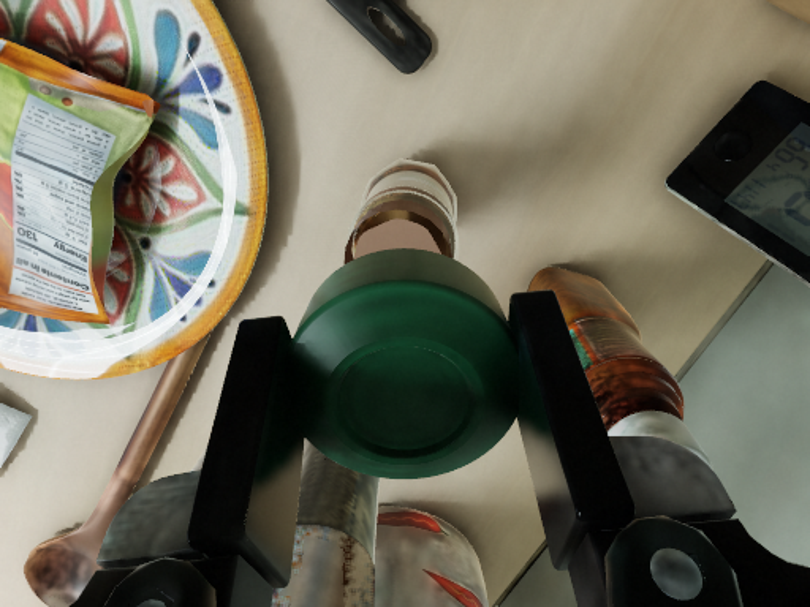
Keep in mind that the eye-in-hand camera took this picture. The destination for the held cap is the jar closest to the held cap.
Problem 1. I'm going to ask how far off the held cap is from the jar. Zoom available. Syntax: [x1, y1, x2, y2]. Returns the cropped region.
[150, 100, 570, 520]
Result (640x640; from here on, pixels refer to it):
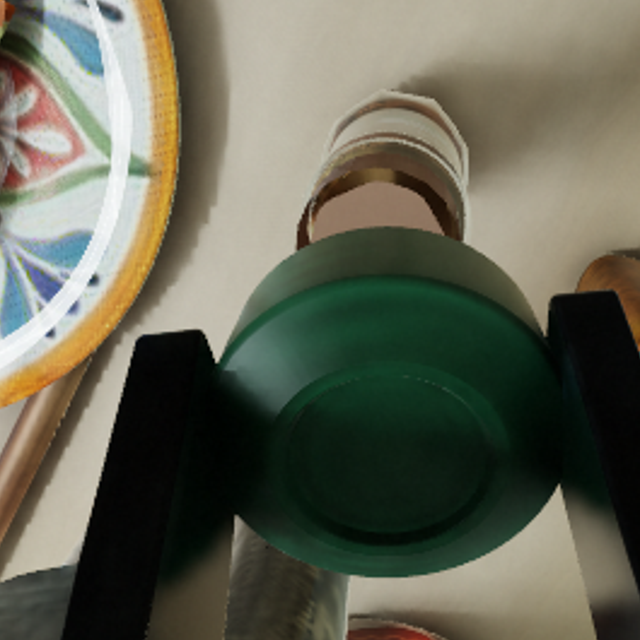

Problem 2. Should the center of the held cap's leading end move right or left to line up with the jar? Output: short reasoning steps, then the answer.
Leading end at (387, 370), jar at (376, 250)
Gap along the axis ≈ 66.2 mm
Pushed straight on, it lands at (403, 228)
Its miss has a component of 22.9 px right
Scale that way ≈ 4.73 px/mm
Offset = 22.9 / 4.73 = 4.8 mm
=> left

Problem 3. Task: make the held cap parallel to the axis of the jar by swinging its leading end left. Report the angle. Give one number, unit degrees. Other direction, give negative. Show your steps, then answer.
Leading end at (387, 370)
10 mm back along its center line: (387, 415)
If it were straight, that would be at (383, 408)
The difference has a component of 5.6 px right
At about 8.5 px/mm, that's 5.6 / 8.5 = 0.7 mm
Its back end leans asin(0.7 / 10) = 4° that way, so its leading end points left
=> -4

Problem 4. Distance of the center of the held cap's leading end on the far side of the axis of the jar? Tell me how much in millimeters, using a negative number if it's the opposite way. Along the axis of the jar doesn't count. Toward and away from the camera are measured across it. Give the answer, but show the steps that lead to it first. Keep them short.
Leading end at (387, 370), jar at (376, 250)
Gap along the axis ≈ 66.2 mm
Pushed straight on, it lands at (403, 228)
Its miss has a component of 25.8 px to the near side
Scale that way ≈ 4.52 px/mm
Offset = 25.8 / 4.52 = 5.7 mm
=> -5.7

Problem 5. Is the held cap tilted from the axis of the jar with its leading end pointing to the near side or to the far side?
near side

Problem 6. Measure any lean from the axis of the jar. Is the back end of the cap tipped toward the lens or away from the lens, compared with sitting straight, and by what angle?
Away from the lens, 4°
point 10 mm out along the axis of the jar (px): (373, 265)
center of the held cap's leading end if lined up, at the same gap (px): (344, 402)
